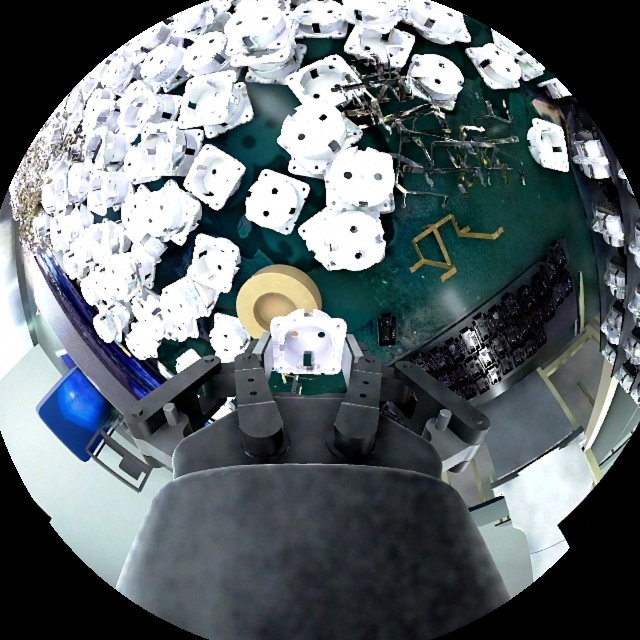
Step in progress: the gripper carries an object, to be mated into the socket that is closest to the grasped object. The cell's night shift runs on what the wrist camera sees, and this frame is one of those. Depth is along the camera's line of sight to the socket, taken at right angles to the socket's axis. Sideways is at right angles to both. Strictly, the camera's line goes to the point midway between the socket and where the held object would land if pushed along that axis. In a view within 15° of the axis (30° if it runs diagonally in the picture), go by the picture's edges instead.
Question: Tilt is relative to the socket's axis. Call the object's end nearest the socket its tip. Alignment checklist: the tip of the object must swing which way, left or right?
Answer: right
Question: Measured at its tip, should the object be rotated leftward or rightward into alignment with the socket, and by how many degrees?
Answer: Rightward, 8°
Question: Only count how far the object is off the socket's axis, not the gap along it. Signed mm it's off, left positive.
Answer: -29.9 mm
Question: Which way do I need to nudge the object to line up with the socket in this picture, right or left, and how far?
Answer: Left, 29.9 mm
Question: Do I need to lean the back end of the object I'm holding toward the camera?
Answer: No.
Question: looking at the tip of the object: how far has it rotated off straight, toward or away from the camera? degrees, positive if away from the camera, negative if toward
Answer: +4°
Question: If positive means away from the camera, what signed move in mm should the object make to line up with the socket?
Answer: +19.7 mm
